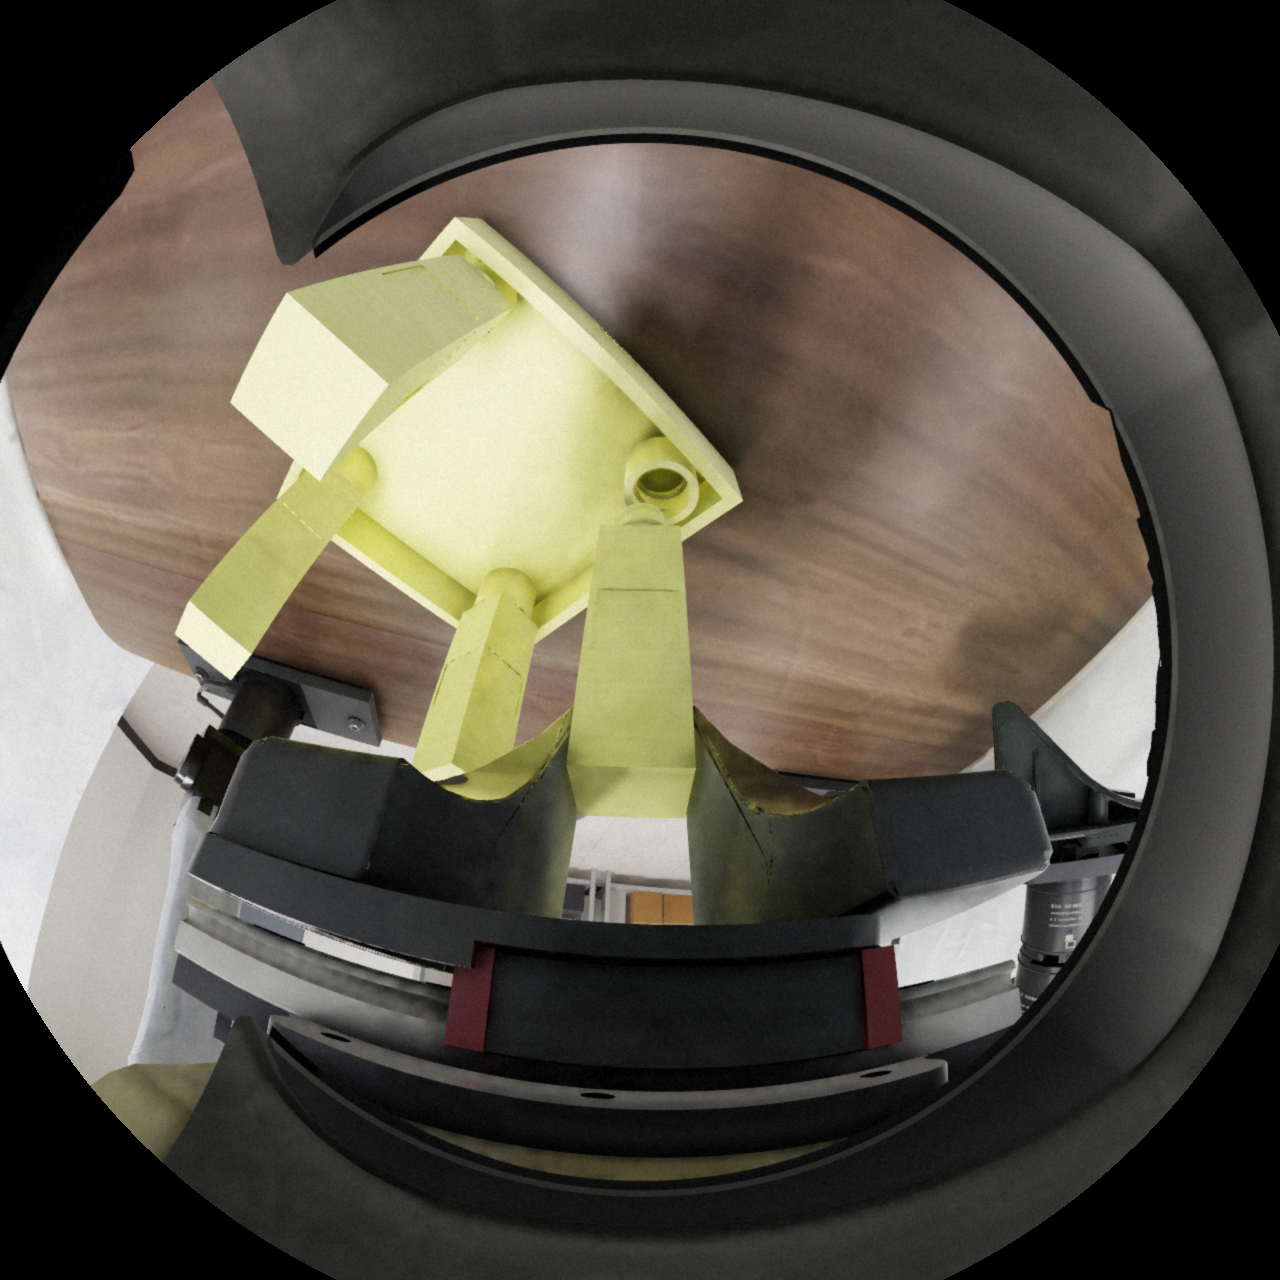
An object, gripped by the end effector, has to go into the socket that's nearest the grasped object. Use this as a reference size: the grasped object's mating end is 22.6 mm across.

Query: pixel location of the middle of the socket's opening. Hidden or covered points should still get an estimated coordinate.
(661, 494)

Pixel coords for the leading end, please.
(641, 521)

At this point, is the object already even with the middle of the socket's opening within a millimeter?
no

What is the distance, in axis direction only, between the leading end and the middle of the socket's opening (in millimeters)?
4.1

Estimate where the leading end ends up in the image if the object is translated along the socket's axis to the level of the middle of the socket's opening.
(641, 516)

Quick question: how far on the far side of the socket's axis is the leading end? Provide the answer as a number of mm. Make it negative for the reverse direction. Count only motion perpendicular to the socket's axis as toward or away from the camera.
11.4

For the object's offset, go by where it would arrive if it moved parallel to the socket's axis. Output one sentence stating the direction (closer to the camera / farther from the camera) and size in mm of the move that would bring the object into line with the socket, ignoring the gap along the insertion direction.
Move it 11.4 mm closer to the camera.

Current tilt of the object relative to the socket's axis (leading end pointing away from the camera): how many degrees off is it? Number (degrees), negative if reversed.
0
